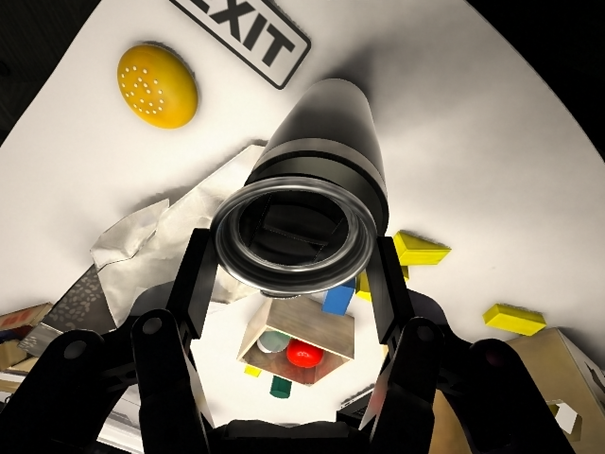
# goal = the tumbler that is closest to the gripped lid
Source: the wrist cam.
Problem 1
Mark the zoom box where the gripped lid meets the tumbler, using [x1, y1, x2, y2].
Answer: [110, 60, 430, 380]
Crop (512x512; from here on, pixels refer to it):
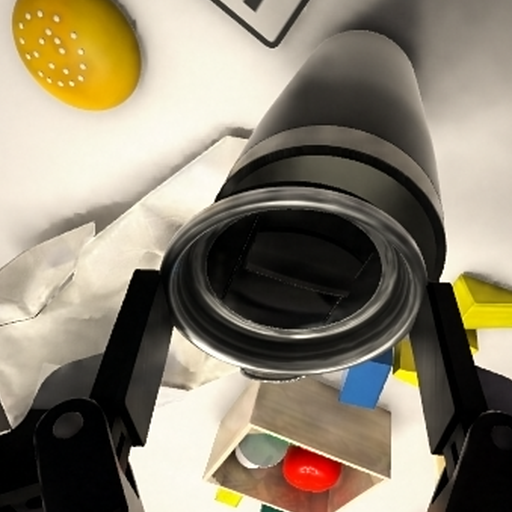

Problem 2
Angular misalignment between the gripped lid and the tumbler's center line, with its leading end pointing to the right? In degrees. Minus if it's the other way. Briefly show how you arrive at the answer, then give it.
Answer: Leading end at [294, 272]
10 mm back along its center line: [293, 299]
If it were straight, that would be at [288, 296]
The difference has a component of 6.1 px to the right
At about 3.72 px/mm, that's 6.1 / 3.72 = 1.6 mm
Its rear end leans asin(1.6 / 10) = 9° that way, so its leading end points to the left
Final answer: -9

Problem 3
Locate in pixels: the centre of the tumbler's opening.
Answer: [322, 255]

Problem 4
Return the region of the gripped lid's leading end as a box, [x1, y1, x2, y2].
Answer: [179, 177, 407, 339]

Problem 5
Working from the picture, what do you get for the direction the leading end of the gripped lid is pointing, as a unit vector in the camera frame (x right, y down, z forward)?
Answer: [0.00, -0.71, 0.71]

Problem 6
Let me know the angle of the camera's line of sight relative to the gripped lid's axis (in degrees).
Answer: 46°

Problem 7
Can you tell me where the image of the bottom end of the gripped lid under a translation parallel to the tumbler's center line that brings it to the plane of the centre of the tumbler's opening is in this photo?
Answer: [299, 252]

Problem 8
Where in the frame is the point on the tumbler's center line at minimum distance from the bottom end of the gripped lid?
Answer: [318, 276]
